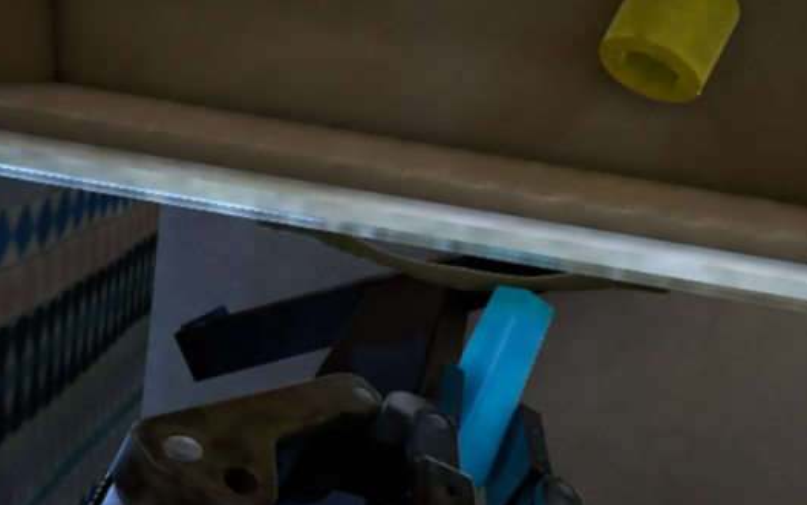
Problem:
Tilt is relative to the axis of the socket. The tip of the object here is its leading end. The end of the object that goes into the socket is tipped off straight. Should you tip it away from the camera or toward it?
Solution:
toward
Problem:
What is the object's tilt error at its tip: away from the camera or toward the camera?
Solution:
The tip is off by 21° away from the camera.
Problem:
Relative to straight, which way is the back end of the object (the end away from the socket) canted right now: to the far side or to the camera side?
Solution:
Camera side
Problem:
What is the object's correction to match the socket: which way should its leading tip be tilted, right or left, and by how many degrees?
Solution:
Right, 4 degrees
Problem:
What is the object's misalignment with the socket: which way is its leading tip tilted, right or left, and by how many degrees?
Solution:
Left, 4 degrees
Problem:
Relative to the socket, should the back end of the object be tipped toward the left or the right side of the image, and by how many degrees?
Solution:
Toward the left side, 4 degrees
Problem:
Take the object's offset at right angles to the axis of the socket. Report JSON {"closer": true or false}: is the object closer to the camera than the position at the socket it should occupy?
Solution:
{"closer": true}
